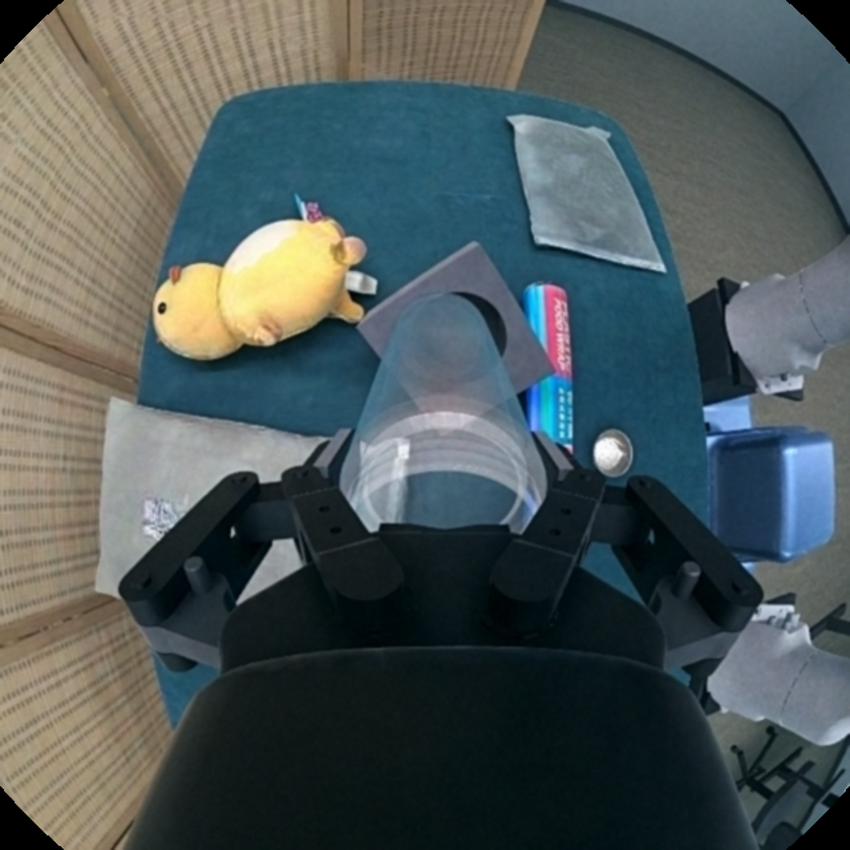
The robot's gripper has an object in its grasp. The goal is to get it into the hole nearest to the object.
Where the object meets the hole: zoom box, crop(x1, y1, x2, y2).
crop(210, 180, 650, 620)
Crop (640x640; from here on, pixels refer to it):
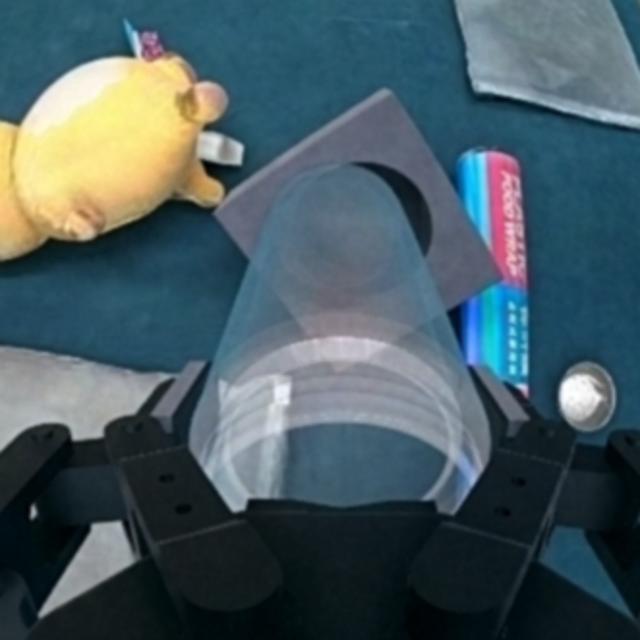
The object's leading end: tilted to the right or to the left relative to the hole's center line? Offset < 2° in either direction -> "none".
none
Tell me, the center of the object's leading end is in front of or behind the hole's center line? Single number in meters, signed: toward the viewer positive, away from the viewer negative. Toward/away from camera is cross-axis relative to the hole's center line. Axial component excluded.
0.004
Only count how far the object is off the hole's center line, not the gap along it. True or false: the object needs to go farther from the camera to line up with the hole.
True
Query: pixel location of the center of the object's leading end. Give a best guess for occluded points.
(336, 227)
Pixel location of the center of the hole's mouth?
(362, 231)
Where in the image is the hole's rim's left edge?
(292, 235)
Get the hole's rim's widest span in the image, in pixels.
140
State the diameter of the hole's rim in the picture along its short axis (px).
132
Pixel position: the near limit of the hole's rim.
(358, 162)
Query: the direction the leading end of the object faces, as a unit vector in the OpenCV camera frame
[0.03, -0.51, 0.86]
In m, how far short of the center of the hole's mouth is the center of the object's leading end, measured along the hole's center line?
Unclear from this far: roughly 0.000 to 0.010 m. A closer look would help.
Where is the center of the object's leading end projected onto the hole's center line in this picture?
(363, 233)
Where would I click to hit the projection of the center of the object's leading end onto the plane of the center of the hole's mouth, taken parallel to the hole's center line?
(336, 225)
